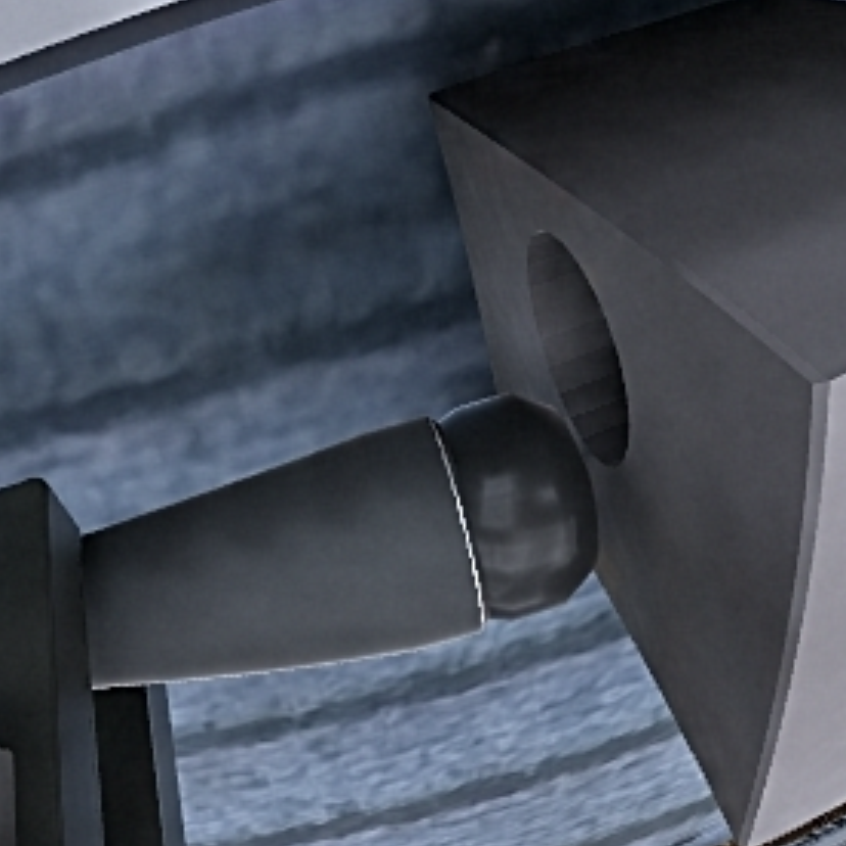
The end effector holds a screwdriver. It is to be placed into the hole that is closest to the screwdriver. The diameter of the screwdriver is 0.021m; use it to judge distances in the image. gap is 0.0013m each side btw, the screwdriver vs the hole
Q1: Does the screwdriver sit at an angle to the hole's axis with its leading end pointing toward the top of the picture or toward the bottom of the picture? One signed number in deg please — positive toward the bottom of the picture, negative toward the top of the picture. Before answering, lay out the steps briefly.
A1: Leading end at (586, 482)
30 mm back along its center line: (283, 569)
If it were straight, that would be at (284, 583)
The difference has a component of 12.3 px toward the top of the picture
At about 10.42 px/mm, that's 12.3 / 10.42 = 1.2 mm
Its rear end leans asin(1.2 / 30) = 2° that way, so its leading end points toward the bottom of the picture
Answer: 2
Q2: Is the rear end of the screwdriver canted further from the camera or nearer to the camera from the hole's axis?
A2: further
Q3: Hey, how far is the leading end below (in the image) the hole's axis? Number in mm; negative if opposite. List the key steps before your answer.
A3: Leading end at (586, 482), hole at (575, 349)
Gap along the axis ≈ 3.2 mm
Pushed straight in, it lands at (616, 470)
Its miss has a component of 127.6 px toward the bottom of the picture
Scale that way ≈ 10.5 px/mm
Offset = 127.6 / 10.5 = 12.2 mm
Answer: 12.2
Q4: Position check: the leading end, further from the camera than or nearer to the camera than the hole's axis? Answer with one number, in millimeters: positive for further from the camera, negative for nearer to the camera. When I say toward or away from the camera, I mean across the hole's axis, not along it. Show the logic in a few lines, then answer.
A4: Leading end at (586, 482), hole at (575, 349)
Gap along the axis ≈ 3.2 mm
Pushed straight in, it lands at (616, 470)
Its miss has a component of 0.9 px nearer to the camera
Scale that way ≈ 2.96 px/mm
Offset = 0.9 / 2.96 = 0.3 mm
Answer: -0.3
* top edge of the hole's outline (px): (532, 235)
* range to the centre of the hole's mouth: 8.9 cm
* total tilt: 4°
